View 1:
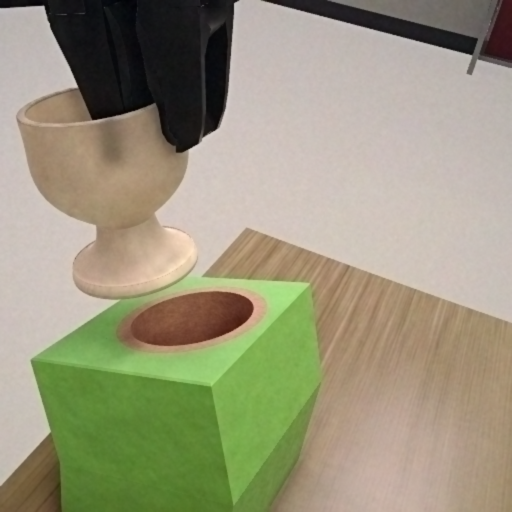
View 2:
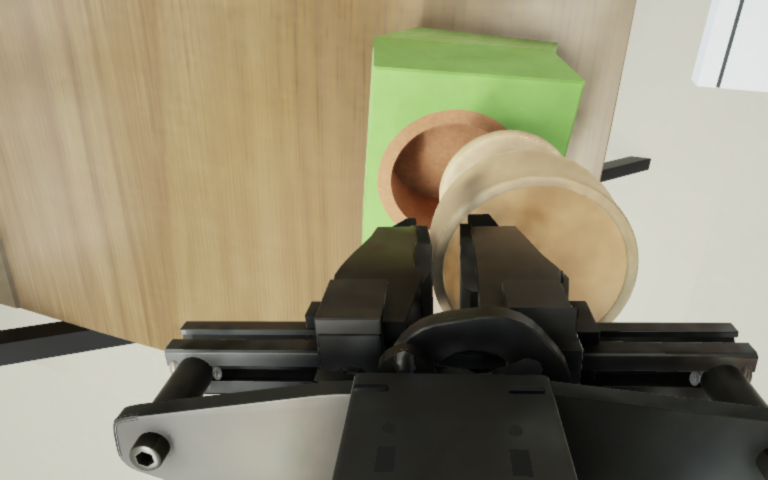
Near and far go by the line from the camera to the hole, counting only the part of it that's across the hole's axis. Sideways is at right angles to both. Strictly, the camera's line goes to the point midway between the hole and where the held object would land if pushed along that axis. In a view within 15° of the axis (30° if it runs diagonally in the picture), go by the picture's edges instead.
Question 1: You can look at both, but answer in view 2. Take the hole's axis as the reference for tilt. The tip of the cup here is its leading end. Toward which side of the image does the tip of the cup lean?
Right

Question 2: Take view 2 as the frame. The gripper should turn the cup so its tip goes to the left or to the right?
So the tip goes to the left.

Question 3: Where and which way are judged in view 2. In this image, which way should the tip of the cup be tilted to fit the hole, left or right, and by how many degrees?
Left, 2 degrees

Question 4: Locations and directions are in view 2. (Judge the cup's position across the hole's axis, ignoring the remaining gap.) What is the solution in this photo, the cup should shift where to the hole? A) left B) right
A

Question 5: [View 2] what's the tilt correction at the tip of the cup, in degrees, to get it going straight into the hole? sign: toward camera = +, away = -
+10°

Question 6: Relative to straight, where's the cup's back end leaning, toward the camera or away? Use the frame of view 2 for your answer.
It's leaning toward the camera.
